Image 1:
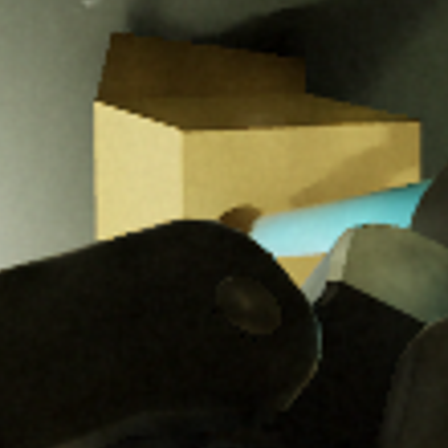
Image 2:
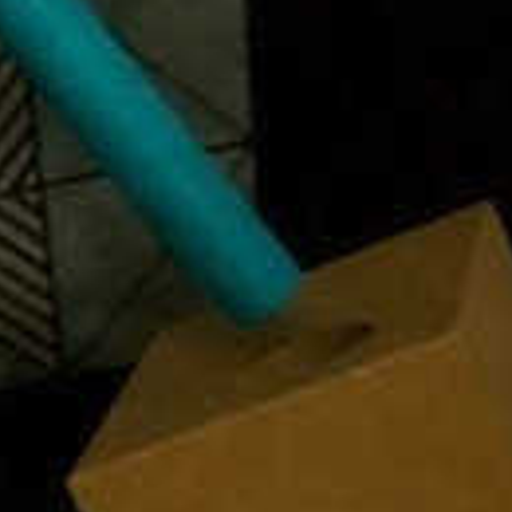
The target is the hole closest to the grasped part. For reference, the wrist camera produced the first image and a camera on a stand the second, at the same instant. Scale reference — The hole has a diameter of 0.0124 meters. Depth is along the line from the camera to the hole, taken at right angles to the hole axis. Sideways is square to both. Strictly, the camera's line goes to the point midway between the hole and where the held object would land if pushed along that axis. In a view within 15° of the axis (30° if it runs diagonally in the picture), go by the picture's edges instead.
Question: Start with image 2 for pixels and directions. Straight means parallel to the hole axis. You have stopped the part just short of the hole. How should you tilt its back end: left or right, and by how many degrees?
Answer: Right, 13°
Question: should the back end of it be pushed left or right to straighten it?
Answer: right
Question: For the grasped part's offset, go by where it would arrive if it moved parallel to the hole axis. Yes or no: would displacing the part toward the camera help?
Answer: Yes
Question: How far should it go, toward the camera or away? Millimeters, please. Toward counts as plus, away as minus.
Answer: +3.4 mm
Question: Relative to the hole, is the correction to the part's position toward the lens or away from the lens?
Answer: Toward the lens
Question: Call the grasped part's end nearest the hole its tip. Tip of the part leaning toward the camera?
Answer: No
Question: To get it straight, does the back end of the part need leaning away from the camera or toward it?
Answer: Away from the camera
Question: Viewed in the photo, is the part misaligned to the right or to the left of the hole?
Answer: Left
